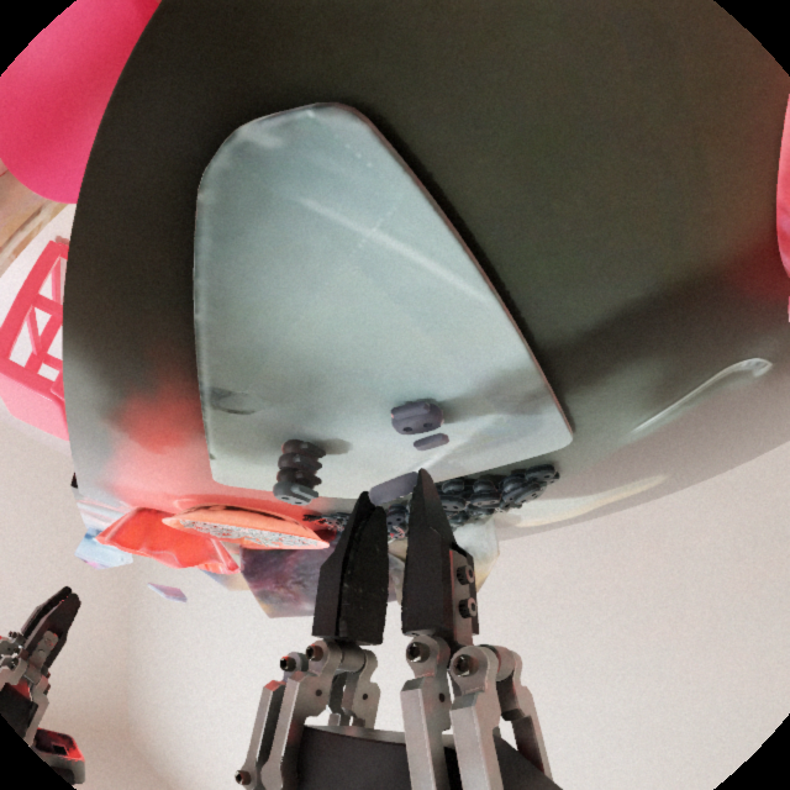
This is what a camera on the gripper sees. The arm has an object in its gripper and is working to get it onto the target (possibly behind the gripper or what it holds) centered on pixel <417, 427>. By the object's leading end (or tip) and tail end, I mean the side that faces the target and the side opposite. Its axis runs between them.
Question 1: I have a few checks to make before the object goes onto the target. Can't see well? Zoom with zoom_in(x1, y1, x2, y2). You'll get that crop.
zoom_in(270, 360, 450, 540)
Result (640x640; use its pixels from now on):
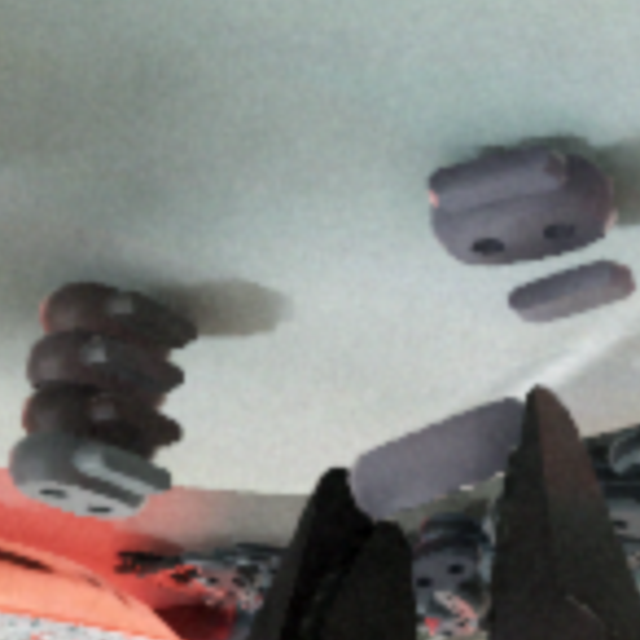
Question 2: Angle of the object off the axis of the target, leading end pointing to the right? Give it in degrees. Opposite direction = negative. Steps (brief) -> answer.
Leading end at [434, 427]
10 mm back along its center line: [467, 515]
If it were straight, that would be at [435, 518]
The difference has a component of 30.9 px to the right
At about 9.5 px/mm, that's 30.9 / 9.5 = 3.3 mm
Its tail end leans asin(3.3 / 10) = 19° that way, so its leading end points to the left
=> -19
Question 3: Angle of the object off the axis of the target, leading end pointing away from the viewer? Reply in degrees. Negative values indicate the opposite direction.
-15
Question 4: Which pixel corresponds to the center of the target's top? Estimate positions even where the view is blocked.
[523, 239]
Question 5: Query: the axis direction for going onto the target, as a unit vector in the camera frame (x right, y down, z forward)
[-0.01, -0.85, 0.53]
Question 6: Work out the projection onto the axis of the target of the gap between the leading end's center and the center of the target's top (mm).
23.0
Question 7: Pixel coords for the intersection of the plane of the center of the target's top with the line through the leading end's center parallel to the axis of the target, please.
[432, 236]
